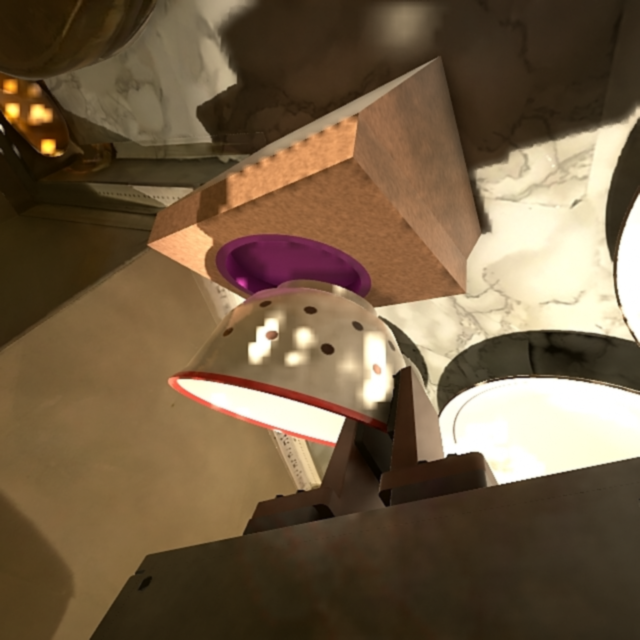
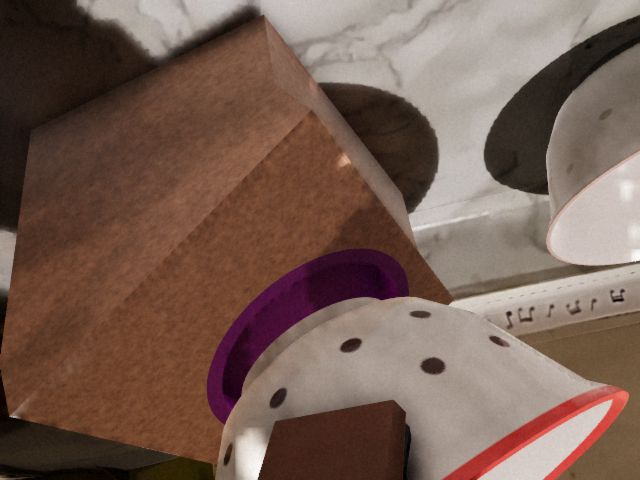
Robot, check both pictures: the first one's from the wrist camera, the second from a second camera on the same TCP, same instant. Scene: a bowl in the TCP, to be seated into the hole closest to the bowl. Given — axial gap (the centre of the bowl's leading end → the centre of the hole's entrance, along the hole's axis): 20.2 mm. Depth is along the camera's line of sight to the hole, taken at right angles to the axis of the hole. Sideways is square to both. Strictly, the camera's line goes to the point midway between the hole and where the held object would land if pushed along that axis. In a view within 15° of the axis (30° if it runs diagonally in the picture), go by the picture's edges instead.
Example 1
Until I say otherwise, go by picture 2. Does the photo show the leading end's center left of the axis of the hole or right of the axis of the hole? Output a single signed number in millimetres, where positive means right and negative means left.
-1.6
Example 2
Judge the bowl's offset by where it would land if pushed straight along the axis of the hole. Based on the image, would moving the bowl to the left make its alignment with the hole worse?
Yes
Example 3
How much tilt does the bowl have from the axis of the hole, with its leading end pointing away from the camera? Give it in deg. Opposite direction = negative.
-6
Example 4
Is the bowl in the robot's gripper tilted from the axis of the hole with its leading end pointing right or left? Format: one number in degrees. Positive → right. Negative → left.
5
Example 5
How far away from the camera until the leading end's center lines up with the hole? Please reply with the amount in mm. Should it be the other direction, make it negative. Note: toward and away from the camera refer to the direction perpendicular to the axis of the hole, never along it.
24.1
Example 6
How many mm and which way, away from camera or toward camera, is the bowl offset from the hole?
24.1 mm toward the camera.
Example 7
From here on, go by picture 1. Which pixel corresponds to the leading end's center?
[325, 307]
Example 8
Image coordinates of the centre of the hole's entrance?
[293, 278]
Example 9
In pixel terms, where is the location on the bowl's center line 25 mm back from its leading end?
[312, 352]
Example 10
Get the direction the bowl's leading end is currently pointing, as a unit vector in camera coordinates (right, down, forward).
[0.26, -0.89, 0.37]
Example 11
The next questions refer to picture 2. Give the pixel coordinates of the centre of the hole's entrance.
[317, 346]
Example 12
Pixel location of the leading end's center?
[321, 359]
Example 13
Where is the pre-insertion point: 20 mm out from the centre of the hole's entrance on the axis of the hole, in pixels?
[347, 385]
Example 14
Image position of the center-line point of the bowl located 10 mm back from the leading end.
[337, 385]
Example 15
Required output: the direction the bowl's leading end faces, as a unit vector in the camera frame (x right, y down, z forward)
[-0.50, -0.63, 0.59]
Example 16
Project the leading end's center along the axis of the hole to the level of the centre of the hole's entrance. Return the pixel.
[289, 318]
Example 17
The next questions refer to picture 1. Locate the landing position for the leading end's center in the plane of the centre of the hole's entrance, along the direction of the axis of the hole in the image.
[330, 272]
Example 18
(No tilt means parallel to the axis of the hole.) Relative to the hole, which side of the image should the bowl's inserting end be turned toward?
Left
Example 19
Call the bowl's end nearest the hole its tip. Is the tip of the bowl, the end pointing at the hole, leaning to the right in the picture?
Yes
